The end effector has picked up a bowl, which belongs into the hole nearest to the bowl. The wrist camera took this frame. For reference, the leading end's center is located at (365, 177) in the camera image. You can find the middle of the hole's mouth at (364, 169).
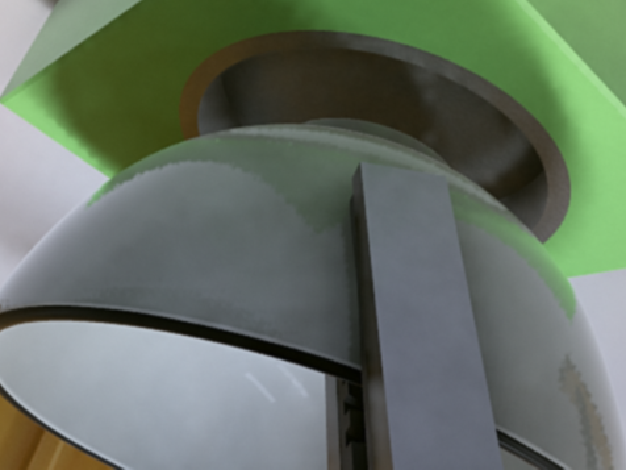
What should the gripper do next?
Shift the bowl 0.6 mm left. Then slide it straight in.
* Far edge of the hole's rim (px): (340, 248)
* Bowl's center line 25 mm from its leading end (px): (334, 281)
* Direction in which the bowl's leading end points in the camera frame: [0.29, -0.80, 0.53]
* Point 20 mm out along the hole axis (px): (340, 250)
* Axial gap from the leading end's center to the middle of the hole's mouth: 1.7 mm
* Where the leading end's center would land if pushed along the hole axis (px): (367, 170)
